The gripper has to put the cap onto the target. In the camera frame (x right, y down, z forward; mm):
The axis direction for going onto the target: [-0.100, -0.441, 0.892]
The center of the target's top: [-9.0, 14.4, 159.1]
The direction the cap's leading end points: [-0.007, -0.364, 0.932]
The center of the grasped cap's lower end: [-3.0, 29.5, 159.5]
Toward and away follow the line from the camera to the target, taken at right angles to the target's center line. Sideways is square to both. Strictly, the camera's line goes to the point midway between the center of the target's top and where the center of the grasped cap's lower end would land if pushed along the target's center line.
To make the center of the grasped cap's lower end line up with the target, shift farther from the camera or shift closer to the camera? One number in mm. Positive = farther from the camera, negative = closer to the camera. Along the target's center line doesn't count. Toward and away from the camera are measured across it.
-14.1
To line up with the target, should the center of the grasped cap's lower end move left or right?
Left
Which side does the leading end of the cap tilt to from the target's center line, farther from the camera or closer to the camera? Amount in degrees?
Farther, 5.4°
